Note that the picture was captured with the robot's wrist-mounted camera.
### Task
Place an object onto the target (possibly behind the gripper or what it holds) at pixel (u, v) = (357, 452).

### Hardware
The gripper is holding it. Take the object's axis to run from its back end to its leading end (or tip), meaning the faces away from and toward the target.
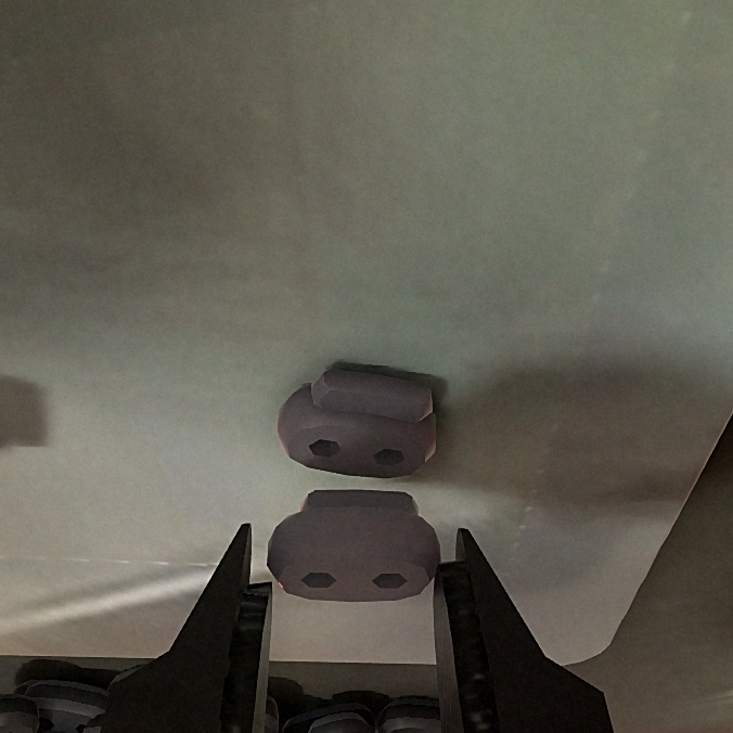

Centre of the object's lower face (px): (354, 530)
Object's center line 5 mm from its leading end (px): (354, 564)
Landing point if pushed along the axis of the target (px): (355, 460)
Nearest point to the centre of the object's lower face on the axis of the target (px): (356, 522)
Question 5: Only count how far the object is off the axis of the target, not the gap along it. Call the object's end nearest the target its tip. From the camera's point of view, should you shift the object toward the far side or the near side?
The near side
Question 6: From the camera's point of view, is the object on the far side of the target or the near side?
The far side
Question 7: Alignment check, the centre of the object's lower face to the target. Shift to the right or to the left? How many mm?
0 mm
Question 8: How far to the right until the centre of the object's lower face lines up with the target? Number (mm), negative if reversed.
0
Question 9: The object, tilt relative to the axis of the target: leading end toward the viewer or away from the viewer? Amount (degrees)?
1 deg away
